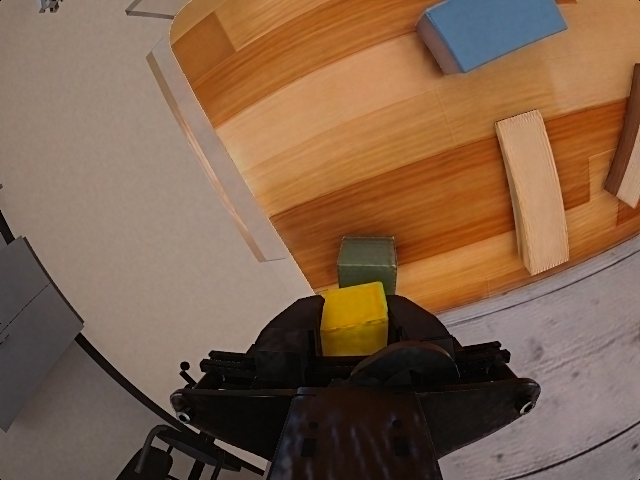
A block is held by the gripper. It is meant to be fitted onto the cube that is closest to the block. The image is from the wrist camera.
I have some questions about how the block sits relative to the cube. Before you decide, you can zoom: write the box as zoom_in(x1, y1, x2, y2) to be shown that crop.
zoom_in(290, 230, 460, 400)
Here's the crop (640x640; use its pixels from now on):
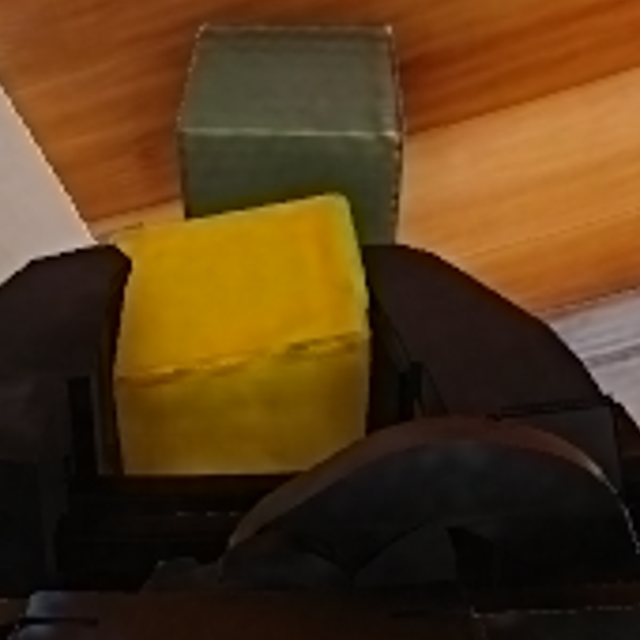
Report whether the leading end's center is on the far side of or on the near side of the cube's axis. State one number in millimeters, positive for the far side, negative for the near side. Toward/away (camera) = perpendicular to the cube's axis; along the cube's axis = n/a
1
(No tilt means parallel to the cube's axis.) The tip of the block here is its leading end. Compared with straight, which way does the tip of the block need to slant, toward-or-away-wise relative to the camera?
Toward the camera
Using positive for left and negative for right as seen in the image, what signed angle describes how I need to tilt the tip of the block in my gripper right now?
-5°
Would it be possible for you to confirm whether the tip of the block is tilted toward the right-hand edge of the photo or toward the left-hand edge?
It is tilted toward the left-hand edge.
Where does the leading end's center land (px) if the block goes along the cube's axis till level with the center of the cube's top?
x=255, y=222
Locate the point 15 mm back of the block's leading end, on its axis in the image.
x=250, y=381
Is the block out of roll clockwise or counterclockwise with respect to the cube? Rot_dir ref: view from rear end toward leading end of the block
counterclockwise
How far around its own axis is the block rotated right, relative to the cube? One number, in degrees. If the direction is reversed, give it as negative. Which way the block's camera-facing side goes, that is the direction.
-9
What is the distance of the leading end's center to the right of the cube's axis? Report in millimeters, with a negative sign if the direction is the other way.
-5
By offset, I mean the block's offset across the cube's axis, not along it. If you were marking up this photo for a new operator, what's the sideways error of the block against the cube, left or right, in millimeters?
Left, 5 mm
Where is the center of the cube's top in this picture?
x=290, y=220
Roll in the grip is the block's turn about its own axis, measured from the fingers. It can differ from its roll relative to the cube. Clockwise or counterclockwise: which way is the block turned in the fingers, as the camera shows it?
counterclockwise
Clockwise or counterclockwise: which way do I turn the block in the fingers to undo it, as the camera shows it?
clockwise
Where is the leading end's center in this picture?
x=247, y=304
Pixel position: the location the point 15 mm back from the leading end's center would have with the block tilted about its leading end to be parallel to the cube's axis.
x=237, y=395
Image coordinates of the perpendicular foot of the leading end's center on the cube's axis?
x=284, y=302
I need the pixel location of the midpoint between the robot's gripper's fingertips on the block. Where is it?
x=241, y=346
